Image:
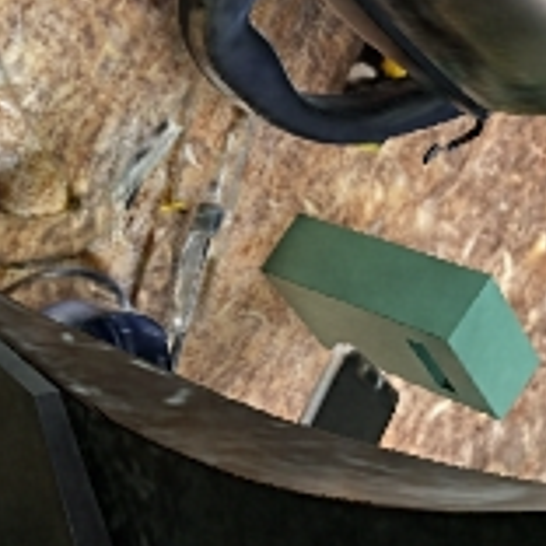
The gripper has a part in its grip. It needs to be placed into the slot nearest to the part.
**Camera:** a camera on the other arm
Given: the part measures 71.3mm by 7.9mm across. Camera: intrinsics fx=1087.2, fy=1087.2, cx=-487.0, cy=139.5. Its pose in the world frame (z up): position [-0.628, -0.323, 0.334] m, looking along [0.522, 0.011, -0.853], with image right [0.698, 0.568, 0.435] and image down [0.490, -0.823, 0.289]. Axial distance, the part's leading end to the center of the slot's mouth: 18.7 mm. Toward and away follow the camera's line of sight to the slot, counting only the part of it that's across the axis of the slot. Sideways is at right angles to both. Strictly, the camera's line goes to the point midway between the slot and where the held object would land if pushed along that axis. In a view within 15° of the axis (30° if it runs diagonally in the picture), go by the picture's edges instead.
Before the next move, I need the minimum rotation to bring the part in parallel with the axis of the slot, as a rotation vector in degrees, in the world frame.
[7, 0, 0]
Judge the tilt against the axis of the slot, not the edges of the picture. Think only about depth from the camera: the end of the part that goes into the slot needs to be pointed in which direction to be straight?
Toward the camera
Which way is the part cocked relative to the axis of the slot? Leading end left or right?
left
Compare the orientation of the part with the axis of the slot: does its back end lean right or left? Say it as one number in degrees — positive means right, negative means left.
+6
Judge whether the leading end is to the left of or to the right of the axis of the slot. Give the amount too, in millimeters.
22.2 mm left
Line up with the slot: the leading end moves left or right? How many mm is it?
22.2 mm right
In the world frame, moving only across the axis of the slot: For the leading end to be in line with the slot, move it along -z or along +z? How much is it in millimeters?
16.0 mm +z
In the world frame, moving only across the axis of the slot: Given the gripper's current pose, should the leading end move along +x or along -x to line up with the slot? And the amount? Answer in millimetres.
Unclear from this view: probably between 9.0 mm +x and 27.0 mm +x. I'd look again from closer, or from another side.
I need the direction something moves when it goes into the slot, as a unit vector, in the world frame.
[0.00, 1.00, 0.00]
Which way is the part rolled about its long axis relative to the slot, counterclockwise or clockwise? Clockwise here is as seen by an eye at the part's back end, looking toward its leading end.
counterclockwise
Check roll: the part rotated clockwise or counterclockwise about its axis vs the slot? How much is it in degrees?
6° counterclockwise
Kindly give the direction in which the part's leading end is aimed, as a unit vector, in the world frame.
[0.01, 0.99, -0.11]
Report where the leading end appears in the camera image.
(371, 366)
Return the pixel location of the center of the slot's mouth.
(431, 367)
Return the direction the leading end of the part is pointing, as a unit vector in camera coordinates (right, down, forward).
[0.52, -0.85, 0.11]
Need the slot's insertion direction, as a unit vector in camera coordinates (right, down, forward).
[0.57, -0.82, 0.01]
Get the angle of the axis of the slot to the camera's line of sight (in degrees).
76
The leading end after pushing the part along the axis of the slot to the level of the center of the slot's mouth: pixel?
(389, 339)
